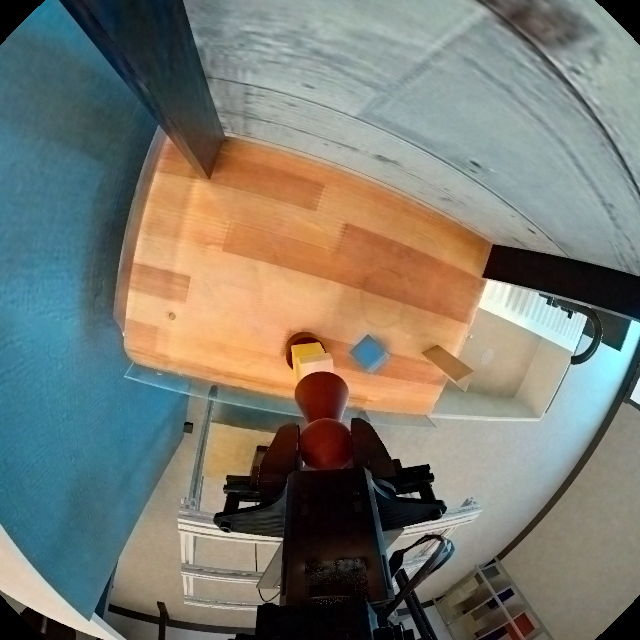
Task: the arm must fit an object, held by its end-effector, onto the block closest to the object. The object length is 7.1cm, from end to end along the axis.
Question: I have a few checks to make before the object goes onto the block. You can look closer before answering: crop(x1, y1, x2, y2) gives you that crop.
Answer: crop(220, 280, 420, 480)
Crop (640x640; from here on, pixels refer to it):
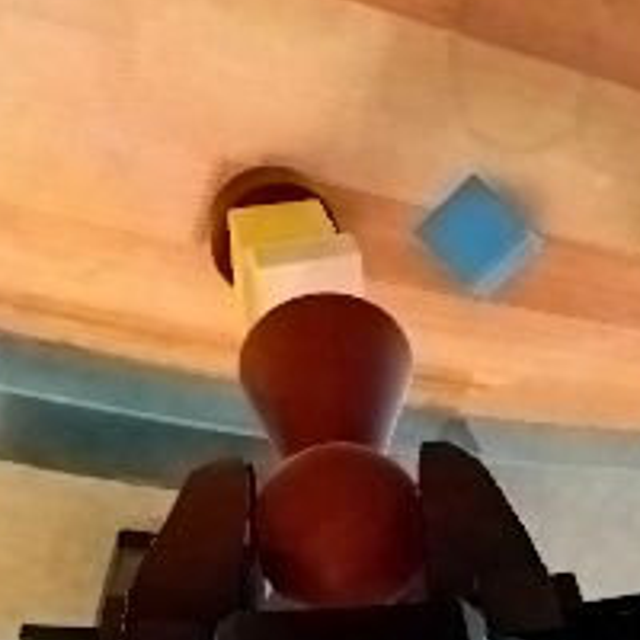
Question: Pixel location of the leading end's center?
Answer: (325, 366)
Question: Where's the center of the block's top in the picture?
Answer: (313, 307)
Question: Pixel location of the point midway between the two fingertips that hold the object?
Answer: (335, 486)
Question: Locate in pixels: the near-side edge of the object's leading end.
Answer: (297, 294)
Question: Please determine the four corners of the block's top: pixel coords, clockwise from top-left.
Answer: (256, 268), (362, 252), (367, 342), (266, 359)
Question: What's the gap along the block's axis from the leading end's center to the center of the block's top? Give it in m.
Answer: 0.042 m
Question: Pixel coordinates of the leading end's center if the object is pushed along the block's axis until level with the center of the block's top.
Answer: (292, 281)
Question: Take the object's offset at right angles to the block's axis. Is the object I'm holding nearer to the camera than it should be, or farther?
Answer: It's nearer than it should be.
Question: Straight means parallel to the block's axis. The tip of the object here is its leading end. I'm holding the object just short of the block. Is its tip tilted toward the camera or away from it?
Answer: Away from the camera.
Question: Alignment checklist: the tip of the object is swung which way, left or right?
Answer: right
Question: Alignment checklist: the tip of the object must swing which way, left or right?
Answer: left
